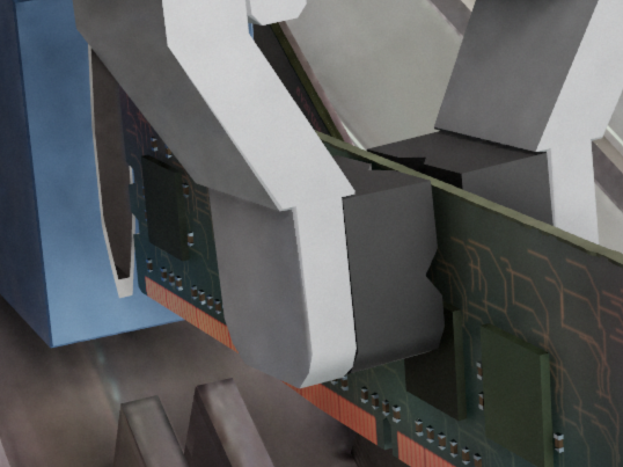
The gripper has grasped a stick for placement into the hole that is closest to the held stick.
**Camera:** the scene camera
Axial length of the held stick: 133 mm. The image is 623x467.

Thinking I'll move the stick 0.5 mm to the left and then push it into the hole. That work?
No. Tilt the stick's tail end 5 degrees to the left, pivoting on its leading end. Then make that move, and guide it straight in.
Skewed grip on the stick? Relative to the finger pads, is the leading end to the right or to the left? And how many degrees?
0 degrees
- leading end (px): (131, 173)
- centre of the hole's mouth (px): (113, 161)
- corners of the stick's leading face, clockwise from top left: (115, 54), (124, 53), (147, 288), (138, 290)
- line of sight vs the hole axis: 24 degrees
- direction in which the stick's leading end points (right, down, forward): [-0.39, -0.23, 0.89]
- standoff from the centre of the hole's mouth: 5.6 mm
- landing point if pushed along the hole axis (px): (117, 162)
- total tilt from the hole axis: 5 degrees
